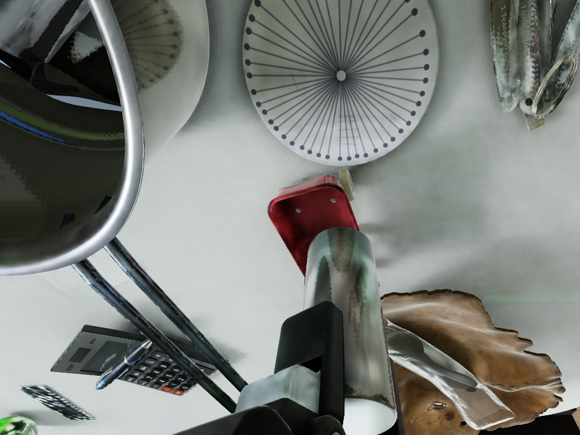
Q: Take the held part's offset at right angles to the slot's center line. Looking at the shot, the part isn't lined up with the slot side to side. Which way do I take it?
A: Left
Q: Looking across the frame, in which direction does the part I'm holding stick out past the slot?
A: To the right.
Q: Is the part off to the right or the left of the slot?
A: It's off to the right.
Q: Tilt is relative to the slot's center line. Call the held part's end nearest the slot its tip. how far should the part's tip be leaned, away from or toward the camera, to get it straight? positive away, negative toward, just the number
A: -2°
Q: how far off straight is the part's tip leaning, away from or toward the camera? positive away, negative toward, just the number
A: +2°
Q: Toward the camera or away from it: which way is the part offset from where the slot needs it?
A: Toward
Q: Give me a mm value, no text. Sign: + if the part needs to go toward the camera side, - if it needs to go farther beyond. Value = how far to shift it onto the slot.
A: -34.9
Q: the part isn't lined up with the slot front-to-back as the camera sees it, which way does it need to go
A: back, away from the camera
